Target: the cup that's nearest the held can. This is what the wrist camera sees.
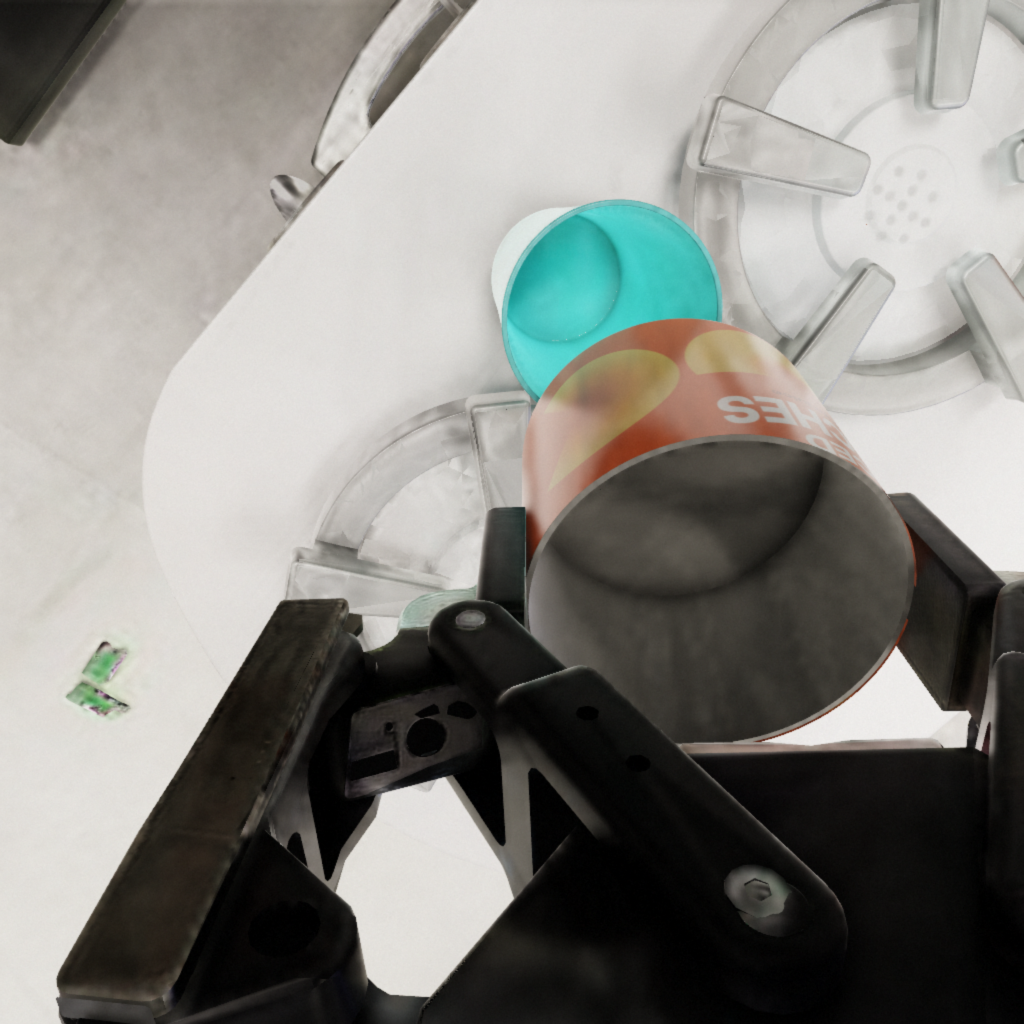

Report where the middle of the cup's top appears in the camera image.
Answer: (614, 319)

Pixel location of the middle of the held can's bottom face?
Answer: (669, 459)

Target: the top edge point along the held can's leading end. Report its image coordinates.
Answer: (683, 316)

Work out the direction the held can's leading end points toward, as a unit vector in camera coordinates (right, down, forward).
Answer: [0.01, -0.51, 0.86]

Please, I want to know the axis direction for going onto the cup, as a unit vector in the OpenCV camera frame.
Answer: [-0.13, -0.38, 0.92]

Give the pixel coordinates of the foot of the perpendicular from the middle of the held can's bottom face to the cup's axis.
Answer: (622, 326)

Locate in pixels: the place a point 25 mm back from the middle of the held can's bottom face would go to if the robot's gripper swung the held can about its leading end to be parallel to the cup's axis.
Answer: (706, 500)

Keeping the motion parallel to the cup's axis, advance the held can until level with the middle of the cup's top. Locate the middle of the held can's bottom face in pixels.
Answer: (659, 448)

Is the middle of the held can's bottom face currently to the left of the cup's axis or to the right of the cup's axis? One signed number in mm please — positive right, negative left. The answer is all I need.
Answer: 12.0

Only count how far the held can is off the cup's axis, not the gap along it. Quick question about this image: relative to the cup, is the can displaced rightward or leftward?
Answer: It's displaced rightward.

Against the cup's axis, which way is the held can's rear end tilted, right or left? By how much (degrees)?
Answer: 8° left

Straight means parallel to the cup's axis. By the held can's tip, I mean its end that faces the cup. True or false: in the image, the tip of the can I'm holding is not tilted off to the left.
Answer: True

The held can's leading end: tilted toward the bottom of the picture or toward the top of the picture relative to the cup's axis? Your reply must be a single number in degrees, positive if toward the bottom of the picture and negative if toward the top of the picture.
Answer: -8

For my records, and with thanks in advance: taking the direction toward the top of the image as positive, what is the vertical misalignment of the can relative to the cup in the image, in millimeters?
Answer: -29.5 mm

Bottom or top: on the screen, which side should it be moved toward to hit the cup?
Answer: top
